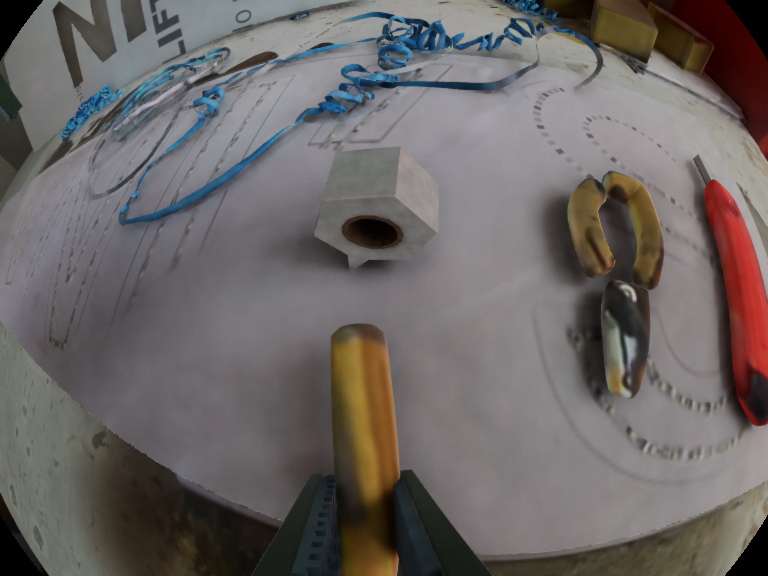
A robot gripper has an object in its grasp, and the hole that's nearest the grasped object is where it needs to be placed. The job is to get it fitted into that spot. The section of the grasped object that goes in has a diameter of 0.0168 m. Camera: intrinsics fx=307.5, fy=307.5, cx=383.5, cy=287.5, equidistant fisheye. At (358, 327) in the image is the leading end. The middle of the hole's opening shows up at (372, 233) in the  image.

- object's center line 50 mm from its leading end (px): (363, 498)
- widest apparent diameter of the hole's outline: 51 px
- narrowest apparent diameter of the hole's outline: 27 px
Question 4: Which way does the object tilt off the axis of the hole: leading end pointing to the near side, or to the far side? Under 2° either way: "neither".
neither
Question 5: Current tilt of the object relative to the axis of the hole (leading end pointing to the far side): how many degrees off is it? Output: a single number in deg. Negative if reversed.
-1
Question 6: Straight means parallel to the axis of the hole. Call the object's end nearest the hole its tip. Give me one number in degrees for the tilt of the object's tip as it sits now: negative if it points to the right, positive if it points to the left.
+8°
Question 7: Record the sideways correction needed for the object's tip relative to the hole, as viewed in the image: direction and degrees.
Right, 8°
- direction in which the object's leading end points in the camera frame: [-0.03, -0.94, 0.35]
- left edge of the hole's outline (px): (346, 230)
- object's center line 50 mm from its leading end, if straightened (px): (338, 498)
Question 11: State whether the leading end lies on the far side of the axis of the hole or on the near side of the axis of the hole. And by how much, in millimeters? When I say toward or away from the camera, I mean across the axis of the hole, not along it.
near side, 2.5 mm
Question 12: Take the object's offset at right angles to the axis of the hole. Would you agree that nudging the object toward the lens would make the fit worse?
Yes
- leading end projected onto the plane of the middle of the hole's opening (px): (372, 229)
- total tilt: 8°
